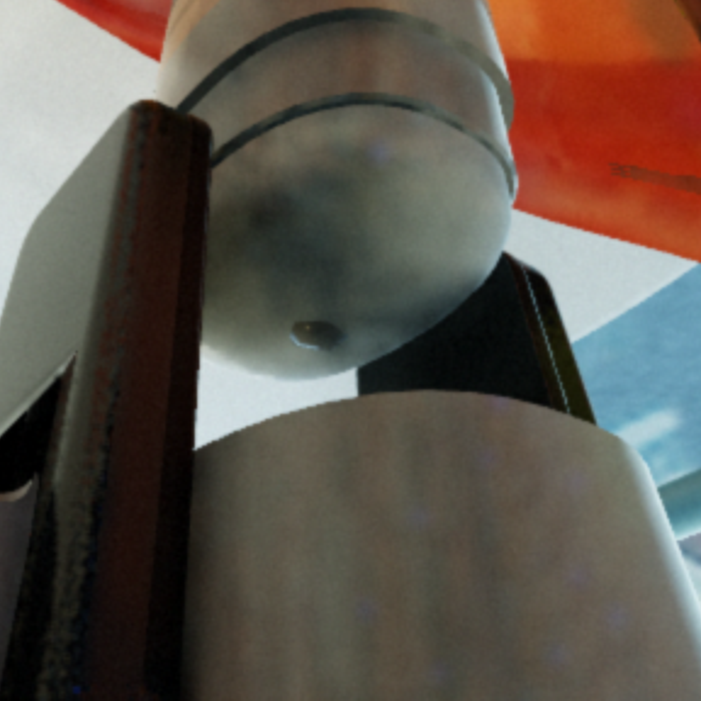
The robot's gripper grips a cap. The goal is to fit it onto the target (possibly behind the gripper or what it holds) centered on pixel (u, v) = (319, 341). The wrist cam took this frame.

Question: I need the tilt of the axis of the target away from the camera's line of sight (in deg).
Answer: 63
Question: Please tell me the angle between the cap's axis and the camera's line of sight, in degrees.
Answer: 72
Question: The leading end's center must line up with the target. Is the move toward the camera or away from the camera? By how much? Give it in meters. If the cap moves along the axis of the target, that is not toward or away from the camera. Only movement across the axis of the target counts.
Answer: 0.005 m away
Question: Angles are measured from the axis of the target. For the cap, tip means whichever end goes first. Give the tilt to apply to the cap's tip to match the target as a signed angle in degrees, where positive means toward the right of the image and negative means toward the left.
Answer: +4°
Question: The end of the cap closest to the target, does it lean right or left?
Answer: It leans left.
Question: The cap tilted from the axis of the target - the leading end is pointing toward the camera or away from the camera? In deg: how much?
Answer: 2 degrees away
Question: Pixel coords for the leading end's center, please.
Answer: [321, 562]
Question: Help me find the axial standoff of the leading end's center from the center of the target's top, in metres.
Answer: 0.017
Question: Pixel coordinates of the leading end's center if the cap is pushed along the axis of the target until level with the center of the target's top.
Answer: [316, 308]
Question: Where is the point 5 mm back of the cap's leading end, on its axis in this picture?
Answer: [329, 666]
